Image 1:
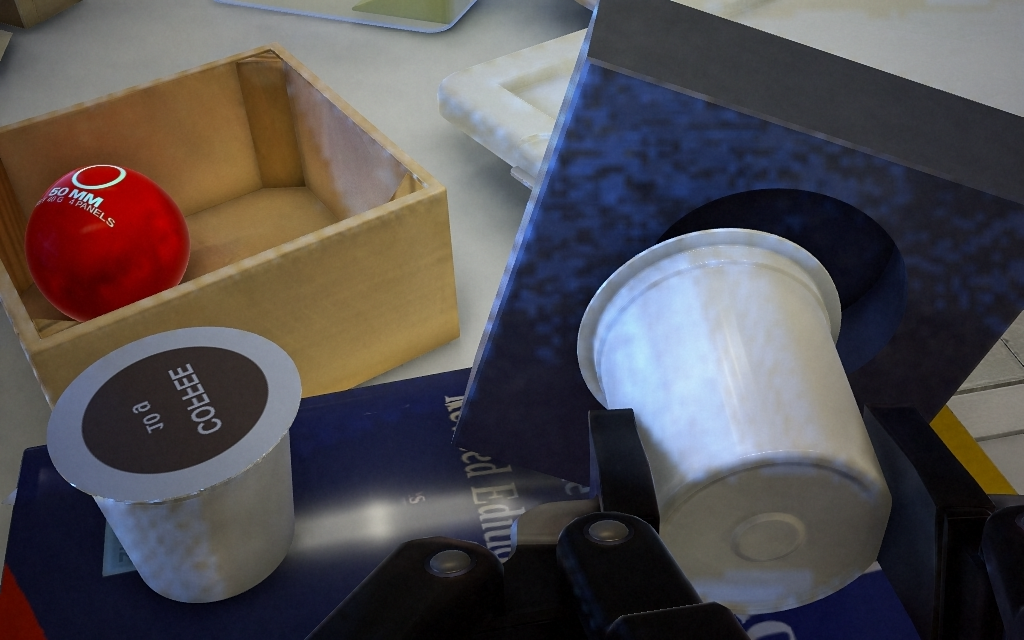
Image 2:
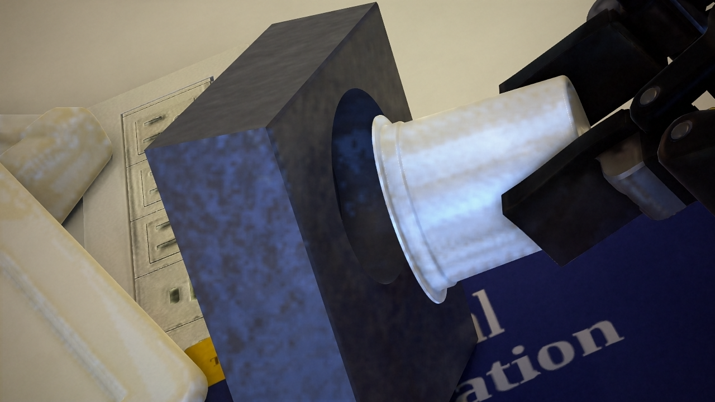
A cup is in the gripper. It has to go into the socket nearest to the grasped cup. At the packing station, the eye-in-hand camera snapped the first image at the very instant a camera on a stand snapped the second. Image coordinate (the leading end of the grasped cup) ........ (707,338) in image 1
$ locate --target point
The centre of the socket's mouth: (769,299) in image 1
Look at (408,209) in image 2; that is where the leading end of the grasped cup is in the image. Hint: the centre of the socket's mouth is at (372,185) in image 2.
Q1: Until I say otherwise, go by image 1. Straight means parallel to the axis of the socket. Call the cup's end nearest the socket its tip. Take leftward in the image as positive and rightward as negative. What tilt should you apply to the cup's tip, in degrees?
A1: -12°
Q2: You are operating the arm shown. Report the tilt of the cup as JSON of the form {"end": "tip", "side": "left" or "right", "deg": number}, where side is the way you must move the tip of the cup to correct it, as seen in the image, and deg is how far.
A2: {"end": "tip", "side": "right", "deg": 12}
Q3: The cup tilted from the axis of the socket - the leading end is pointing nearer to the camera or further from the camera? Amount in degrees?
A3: 0 degrees
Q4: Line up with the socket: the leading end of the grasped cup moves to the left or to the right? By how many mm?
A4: 11.1 mm right
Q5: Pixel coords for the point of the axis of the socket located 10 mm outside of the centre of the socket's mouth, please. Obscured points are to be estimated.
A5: (770,334)
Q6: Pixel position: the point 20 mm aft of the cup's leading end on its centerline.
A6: (730,415)
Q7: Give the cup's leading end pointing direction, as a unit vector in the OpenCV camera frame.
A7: [-0.04, -0.63, 0.77]
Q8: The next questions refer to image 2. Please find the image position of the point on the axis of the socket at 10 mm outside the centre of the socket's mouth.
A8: (409,179)
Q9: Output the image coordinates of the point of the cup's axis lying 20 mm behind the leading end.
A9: (485,184)
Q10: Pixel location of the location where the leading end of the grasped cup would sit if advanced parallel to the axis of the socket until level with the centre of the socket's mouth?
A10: (364,216)
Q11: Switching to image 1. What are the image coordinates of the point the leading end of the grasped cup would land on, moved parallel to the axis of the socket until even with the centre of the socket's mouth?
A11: (709,297)
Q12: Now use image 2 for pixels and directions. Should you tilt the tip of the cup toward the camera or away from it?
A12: away
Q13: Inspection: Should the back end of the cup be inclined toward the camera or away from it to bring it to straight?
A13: The back end should be inclined 8° toward the camera.
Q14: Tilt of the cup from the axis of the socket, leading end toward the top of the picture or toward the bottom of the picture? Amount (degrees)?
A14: 8 degrees down
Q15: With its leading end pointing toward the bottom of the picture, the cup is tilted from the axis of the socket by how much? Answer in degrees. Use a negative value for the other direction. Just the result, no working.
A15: 8
